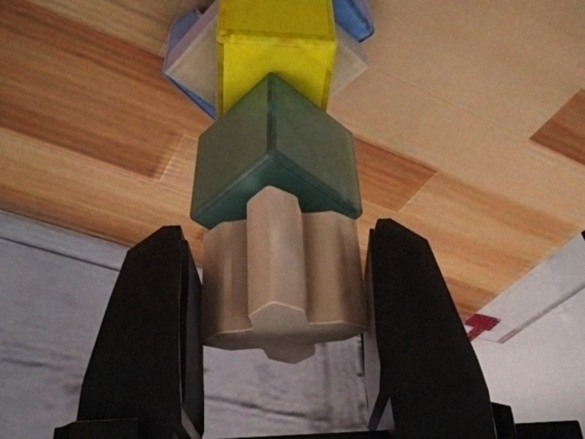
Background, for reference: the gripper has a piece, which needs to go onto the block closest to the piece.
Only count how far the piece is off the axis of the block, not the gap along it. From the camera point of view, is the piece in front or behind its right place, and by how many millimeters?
In front, 5.2 mm

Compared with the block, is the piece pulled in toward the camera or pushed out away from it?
Pulled in

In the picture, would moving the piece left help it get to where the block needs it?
Yes

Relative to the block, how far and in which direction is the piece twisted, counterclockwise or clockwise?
It's twisted 6° counterclockwise.

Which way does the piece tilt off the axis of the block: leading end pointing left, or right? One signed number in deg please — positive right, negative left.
-1

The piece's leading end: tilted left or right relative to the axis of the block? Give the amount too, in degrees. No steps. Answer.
left, 1°

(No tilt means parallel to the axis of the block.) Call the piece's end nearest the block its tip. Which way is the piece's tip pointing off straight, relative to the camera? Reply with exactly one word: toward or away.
toward

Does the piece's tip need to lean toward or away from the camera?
It needs to lean away from the camera.
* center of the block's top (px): (276, 218)
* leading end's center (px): (279, 228)
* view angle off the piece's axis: 60°
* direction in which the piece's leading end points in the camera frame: [-0.05, -0.86, 0.52]
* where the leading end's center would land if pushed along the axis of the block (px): (279, 203)
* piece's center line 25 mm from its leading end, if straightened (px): (281, 326)
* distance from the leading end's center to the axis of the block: 5.2 mm
